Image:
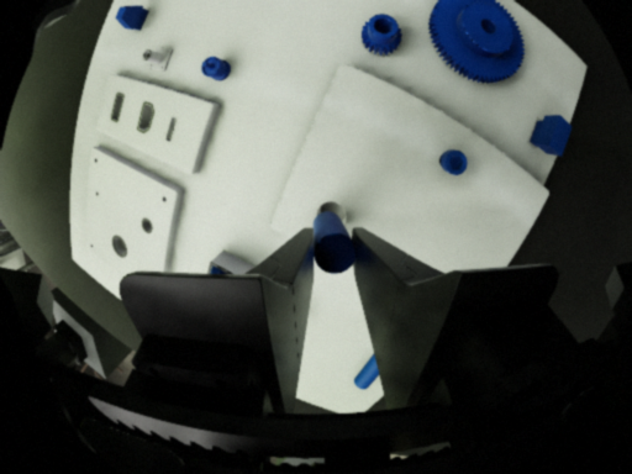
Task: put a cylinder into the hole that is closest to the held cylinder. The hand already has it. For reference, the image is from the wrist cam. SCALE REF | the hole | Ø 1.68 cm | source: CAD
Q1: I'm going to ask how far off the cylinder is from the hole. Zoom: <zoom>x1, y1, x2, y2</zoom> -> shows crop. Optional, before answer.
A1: <zoom>260, 180, 390, 310</zoom>
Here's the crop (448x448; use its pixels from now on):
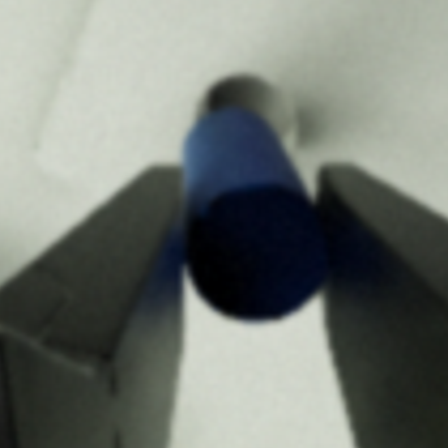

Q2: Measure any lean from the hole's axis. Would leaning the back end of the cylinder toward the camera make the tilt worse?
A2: Yes

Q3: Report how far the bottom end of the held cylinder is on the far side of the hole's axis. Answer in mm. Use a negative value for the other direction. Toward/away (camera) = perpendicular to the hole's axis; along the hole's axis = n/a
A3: +3.6

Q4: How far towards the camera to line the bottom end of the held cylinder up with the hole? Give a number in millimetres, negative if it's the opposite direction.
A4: +3.6
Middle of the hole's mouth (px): (245, 124)
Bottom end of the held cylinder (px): (231, 156)
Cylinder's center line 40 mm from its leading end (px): (252, 231)
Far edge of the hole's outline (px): (228, 169)
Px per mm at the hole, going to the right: 6.0
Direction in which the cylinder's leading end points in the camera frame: [-0.02, -0.26, 0.97]
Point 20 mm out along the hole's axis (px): (231, 162)
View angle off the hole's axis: 17°
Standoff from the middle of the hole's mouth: 7.5 mm
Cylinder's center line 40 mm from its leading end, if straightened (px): (191, 260)
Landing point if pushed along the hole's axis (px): (236, 143)
